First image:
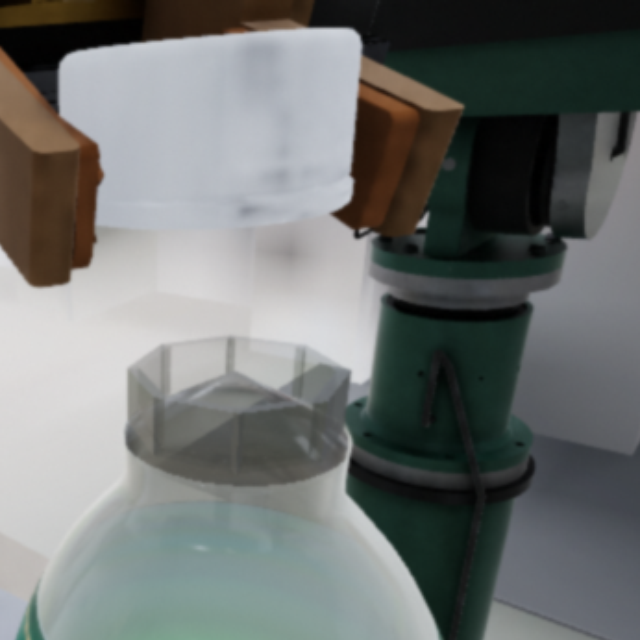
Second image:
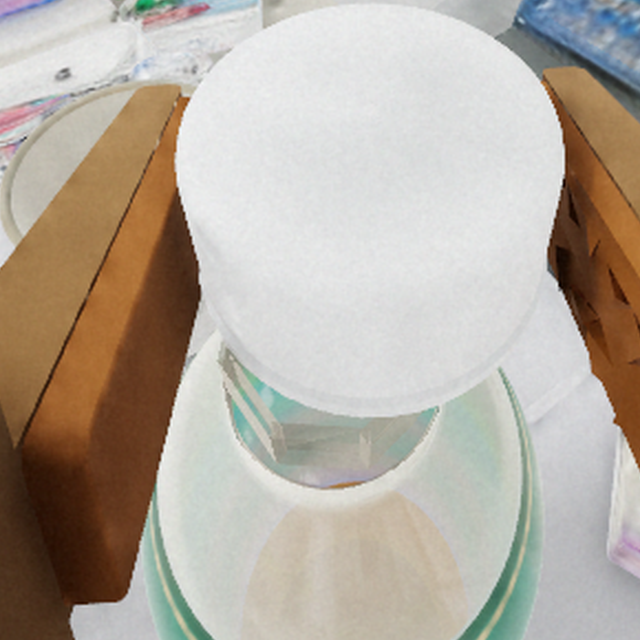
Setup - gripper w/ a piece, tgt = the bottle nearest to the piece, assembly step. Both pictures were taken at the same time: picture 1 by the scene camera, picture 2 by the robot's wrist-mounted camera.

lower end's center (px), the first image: (197, 204)
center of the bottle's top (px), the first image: (234, 369)
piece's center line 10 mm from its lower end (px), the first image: (200, 106)
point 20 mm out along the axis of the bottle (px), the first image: (243, 197)
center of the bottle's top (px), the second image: (330, 321)
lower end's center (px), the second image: (371, 233)
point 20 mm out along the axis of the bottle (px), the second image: (321, 215)
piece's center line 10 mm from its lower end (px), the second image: (369, 163)
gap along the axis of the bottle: 19.6 mm
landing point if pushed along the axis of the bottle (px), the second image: (371, 335)
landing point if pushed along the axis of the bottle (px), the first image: (193, 370)
